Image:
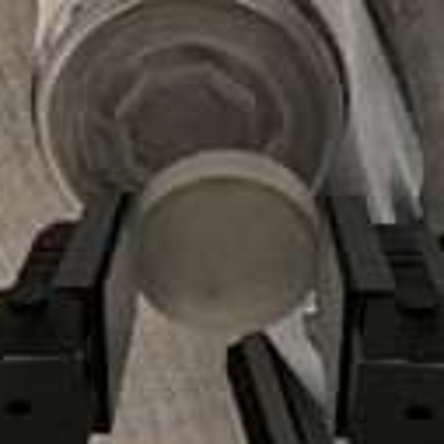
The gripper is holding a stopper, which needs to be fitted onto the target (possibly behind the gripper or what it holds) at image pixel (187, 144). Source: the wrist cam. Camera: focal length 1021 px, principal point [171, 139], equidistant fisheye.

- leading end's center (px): [226, 232]
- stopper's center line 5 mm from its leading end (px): [225, 249]
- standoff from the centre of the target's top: 4.9 mm
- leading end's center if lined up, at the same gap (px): [186, 156]
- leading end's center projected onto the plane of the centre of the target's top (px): [225, 218]
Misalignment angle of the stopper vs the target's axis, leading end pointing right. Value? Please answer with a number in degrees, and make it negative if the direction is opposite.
1
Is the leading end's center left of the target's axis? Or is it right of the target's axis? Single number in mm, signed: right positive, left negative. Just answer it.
6.4
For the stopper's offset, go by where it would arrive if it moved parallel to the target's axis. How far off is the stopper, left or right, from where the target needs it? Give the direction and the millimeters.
6.4 mm right
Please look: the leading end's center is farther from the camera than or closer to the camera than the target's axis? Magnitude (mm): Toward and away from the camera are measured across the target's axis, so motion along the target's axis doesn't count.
13.4 mm farther
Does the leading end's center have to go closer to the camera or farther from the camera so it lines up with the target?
closer
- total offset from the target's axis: 14.9 mm
